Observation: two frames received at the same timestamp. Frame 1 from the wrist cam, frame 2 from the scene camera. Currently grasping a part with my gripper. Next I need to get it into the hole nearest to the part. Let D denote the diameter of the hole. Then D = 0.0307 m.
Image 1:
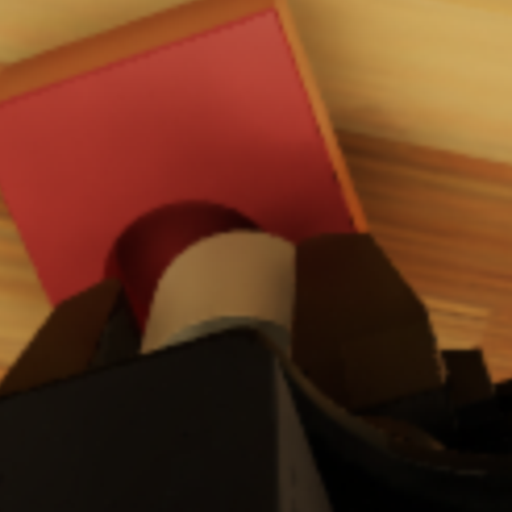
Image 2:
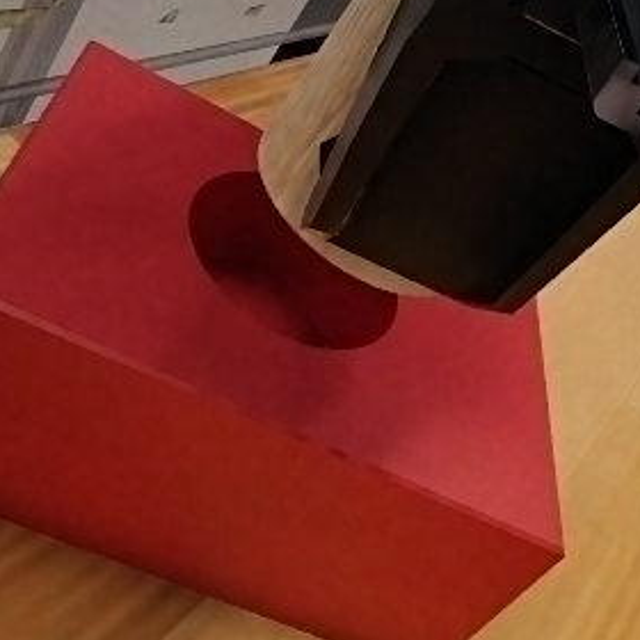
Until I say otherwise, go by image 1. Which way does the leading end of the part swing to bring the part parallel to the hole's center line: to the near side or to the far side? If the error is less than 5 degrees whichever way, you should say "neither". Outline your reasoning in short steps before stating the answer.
Leading end at [244, 315]
10 mm back along its center line: [241, 345]
If it were straight, that would be at [242, 346]
The difference has a component of 0.4 px to the near side
At about 6.26 px/mm, that's 0.4 / 6.26 = 0.1 mm
Its tail end leans asin(0.1 / 10) = 1° that way, so its leading end points to the far side
So: neither
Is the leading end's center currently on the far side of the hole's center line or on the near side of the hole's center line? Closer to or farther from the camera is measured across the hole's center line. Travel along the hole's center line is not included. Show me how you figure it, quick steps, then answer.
Image 1: leading end at [244, 315], hole at [194, 286]
Image 2: leading end at [365, 204], hole at [297, 255]
Let g be the gap along the axis, d the offset away from image 1's camera, and s the offset to the right in image 1
s ≈ 8.5 mm
In image 1 it looks 3.3 mm out along the axis: 0.42 g + 0.91 d - 0.04 s = 3.3
In image 2 it looks 9.2 mm out along the axis: 0.81 g + 0.1 d - 0.58 s = 9.2
Solving: g = 18.0 mm, d = -4.3 mm
So: near side
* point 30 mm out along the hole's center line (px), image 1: [181, 374]
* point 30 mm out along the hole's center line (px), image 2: [421, 86]
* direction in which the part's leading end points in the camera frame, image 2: [-0.55, 0.69, 0.46]
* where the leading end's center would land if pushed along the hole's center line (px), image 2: [290, 303]
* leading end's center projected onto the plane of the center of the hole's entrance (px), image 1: [246, 267]
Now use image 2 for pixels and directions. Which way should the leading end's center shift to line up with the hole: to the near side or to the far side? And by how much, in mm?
far side, 9.1 mm
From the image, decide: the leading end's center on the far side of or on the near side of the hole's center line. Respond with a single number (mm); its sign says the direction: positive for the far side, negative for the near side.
-9.1
